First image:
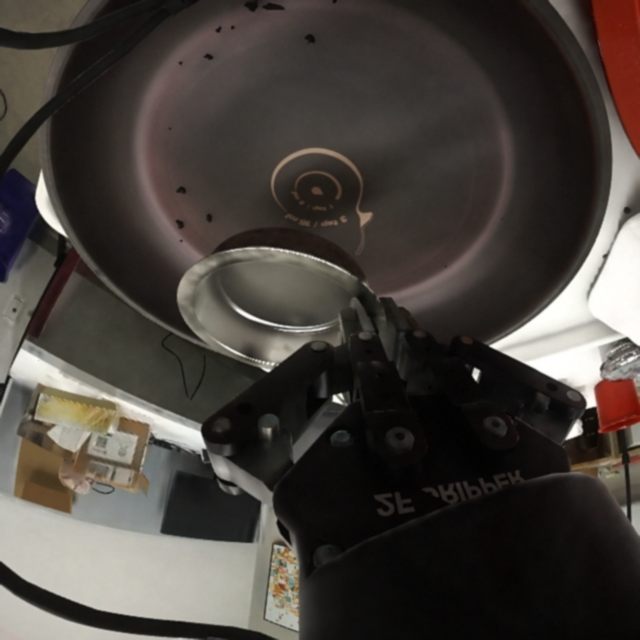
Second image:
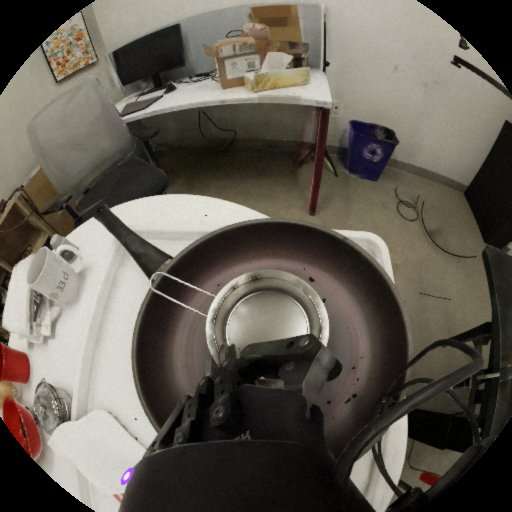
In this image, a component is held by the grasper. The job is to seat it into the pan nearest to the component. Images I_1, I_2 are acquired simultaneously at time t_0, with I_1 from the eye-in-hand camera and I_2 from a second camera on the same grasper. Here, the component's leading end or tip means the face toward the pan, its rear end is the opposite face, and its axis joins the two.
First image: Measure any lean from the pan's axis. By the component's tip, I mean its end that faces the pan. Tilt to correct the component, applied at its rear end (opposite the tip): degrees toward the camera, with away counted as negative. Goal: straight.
-3°

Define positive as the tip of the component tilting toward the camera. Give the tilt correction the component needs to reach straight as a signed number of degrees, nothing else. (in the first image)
3

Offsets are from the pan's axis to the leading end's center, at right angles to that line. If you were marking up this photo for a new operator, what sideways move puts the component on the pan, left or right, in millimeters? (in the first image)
Right, 6.3 mm

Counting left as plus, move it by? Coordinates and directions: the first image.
-6.3 mm

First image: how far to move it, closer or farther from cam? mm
closer, 13.2 mm

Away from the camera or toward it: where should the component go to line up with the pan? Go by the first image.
Toward it

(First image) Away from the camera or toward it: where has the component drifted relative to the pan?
Away from it
